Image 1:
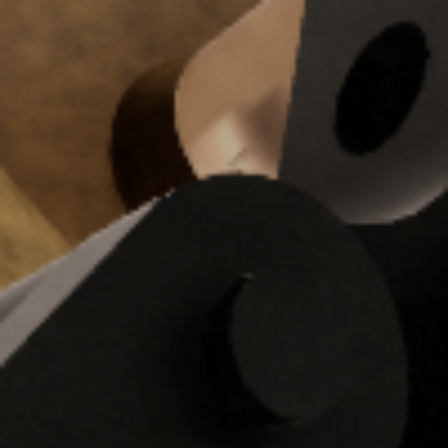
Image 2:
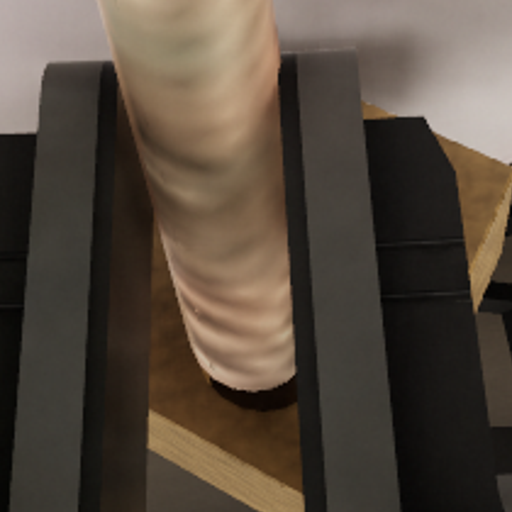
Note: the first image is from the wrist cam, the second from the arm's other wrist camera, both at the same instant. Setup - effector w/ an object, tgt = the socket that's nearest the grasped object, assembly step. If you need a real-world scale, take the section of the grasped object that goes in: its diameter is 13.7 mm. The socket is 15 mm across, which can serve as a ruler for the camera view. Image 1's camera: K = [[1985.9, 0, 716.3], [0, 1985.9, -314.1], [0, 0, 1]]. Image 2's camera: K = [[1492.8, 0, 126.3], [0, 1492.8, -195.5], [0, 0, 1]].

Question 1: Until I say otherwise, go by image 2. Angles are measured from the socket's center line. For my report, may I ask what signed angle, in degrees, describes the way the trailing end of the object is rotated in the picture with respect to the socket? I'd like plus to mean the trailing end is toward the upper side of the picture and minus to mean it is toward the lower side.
+9.5°
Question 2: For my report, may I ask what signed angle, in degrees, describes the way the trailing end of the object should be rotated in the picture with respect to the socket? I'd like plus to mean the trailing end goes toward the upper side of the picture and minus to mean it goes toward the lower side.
-9.5°
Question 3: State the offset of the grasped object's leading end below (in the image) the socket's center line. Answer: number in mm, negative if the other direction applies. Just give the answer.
1
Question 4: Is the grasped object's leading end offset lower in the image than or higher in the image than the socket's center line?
lower
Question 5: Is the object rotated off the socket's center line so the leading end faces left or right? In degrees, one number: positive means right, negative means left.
0.0
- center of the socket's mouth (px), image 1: (201, 161)
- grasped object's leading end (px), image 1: (251, 137)
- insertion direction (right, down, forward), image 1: [-0.74, 0.43, 0.51]
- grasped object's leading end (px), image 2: (252, 331)
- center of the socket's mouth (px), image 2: (262, 340)
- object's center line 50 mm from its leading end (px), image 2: (202, 75)
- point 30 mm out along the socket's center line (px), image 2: (239, 258)
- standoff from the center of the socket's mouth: 7 mm
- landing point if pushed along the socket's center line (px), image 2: (257, 347)
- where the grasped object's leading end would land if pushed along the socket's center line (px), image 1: (193, 167)
